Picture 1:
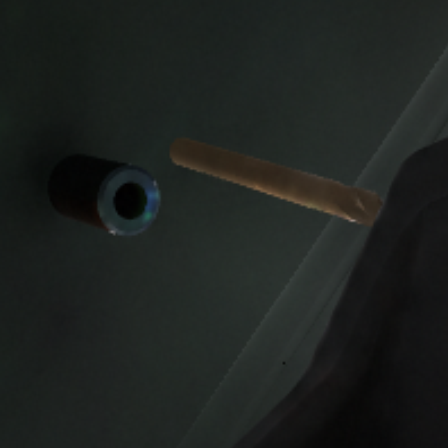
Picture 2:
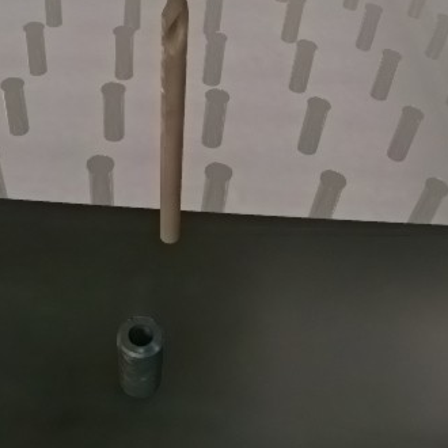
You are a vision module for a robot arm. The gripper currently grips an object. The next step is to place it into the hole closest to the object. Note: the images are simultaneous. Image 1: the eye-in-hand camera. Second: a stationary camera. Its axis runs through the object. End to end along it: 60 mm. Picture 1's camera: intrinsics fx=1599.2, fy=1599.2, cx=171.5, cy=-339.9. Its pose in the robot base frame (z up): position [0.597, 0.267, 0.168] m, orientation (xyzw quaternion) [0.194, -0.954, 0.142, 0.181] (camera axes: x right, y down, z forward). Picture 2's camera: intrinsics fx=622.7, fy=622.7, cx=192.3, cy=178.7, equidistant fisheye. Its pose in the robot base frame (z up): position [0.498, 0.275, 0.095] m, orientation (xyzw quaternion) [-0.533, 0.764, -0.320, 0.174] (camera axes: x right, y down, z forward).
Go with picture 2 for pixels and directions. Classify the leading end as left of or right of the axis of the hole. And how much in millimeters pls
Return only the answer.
3 mm right
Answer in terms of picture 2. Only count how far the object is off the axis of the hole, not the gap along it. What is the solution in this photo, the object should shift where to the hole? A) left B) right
A
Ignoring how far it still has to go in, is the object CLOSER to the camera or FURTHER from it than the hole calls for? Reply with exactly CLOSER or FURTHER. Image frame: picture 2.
FURTHER
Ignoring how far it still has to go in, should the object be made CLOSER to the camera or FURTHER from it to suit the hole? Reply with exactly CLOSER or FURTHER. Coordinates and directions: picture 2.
CLOSER
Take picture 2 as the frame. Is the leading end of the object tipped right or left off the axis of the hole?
Right
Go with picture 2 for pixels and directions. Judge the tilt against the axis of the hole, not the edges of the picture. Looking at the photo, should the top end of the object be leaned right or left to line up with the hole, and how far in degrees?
Right, 2°
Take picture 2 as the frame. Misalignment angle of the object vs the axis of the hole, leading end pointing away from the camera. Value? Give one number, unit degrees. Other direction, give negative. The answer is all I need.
+2
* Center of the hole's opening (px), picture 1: (130, 200)
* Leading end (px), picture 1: (180, 150)
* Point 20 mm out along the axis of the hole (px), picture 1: (219, 225)
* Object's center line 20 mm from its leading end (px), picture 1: (287, 184)
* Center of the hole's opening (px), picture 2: (140, 335)
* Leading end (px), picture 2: (169, 236)
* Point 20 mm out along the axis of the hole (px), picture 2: (141, 248)
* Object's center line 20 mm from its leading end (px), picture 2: (172, 115)
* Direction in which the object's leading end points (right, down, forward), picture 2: [-0.04, 0.65, 0.76]
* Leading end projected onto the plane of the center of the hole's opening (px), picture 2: (164, 304)
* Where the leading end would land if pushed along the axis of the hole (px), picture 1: (114, 138)
